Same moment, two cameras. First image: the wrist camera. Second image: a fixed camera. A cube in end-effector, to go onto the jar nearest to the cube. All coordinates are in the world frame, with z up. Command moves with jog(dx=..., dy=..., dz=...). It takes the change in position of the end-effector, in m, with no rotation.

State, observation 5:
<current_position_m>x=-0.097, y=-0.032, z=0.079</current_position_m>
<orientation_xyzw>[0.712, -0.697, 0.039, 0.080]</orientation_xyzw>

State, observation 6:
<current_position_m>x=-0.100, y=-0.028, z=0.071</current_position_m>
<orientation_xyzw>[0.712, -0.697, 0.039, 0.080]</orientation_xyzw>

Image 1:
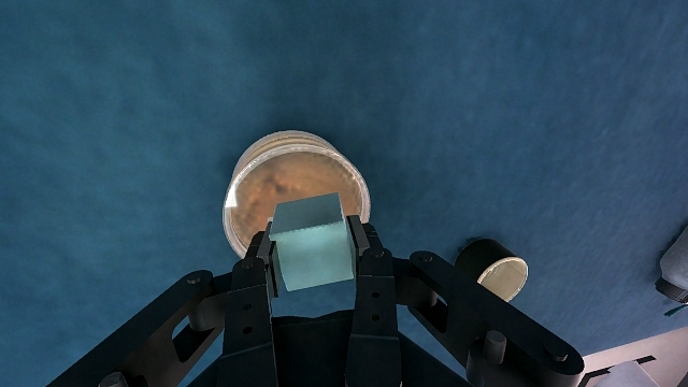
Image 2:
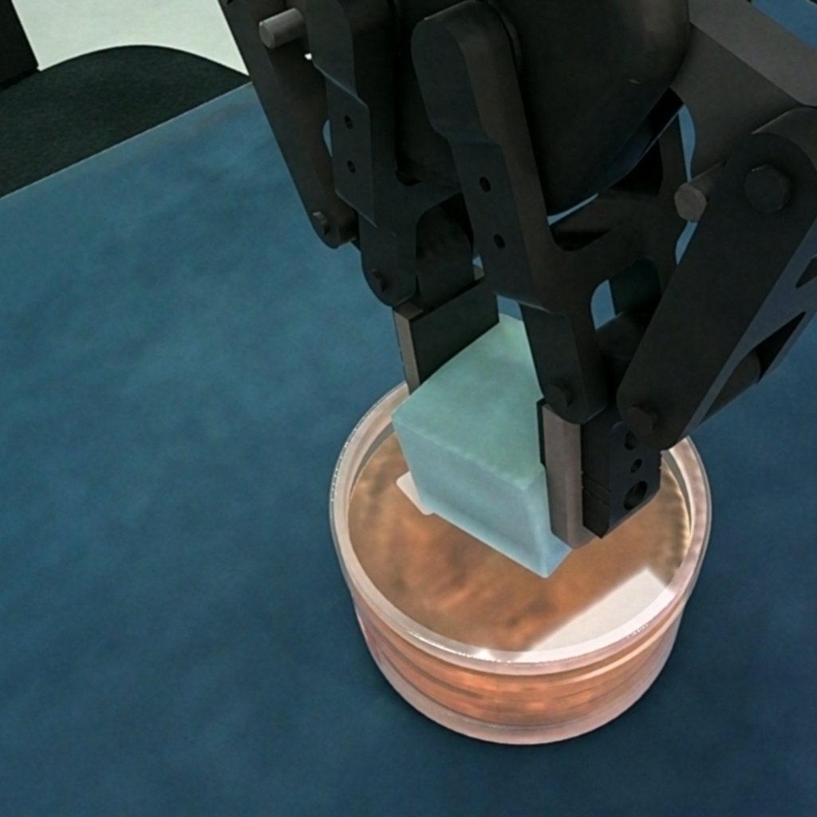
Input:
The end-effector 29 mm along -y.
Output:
jog(dx=0.000, dy=-0.029, dz=0.000)
